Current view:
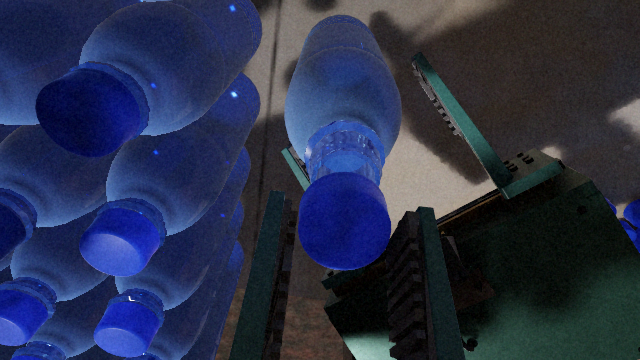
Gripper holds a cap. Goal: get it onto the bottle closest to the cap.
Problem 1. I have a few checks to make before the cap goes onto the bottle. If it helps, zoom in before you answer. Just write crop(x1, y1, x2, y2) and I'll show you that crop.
crop(280, 100, 450, 270)
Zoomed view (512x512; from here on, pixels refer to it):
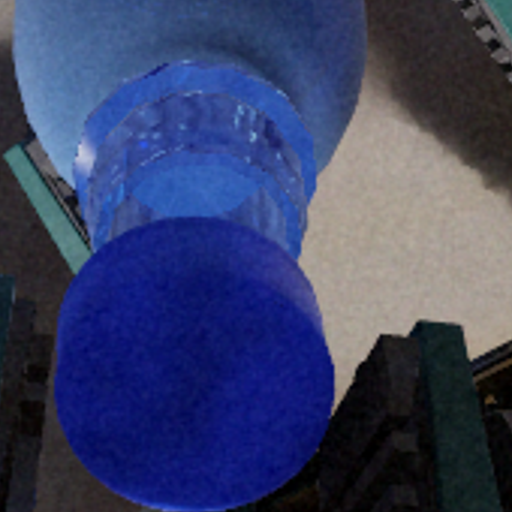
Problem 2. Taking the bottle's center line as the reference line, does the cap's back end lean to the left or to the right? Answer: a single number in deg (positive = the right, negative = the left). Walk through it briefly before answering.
Leading end at [189, 336]
10 mm back along its center line: [193, 385]
If it were straight, that would be at [190, 395]
The difference has a component of 3.3 px to the right
At about 9.78 px/mm, that's 3.3 / 9.78 = 0.3 mm
Its back end leans asin(0.3 / 10) = 2° that way, so its leading end points to the left
=> 2
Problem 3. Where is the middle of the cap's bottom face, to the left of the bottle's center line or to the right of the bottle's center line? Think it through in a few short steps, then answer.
Leading end at [189, 336], bottle at [197, 243]
Gap along the axis ≈ 11.0 mm
Pushed straight on, it lands at [187, 280]
Its miss has a component of 11.2 px to the left
Scale that way ≈ 8.5 px/mm
Offset = 11.2 / 8.5 = 1.3 mm
=> Left
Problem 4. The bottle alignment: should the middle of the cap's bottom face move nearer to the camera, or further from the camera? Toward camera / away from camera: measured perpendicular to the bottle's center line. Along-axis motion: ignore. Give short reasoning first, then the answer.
Leading end at [189, 336], bottle at [197, 243]
Gap along the axis ≈ 11.0 mm
Pushed straight on, it lands at [187, 280]
Its miss has a component of 37.1 px further from the camera
Scale that way ≈ 7.09 px/mm
Offset = 37.1 / 7.09 = 5.2 mm
=> Nearer
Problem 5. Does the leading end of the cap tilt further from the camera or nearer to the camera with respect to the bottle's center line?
Further
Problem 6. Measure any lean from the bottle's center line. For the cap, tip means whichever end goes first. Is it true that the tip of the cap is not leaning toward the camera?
Yes
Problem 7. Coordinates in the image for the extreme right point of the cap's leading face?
[321, 330]
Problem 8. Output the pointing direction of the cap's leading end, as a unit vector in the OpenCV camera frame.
[0.01, -0.42, 0.91]
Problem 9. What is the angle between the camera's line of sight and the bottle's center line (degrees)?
32 deg
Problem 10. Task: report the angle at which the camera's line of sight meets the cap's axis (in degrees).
30 deg
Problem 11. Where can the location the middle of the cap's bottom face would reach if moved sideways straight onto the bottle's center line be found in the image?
[199, 297]
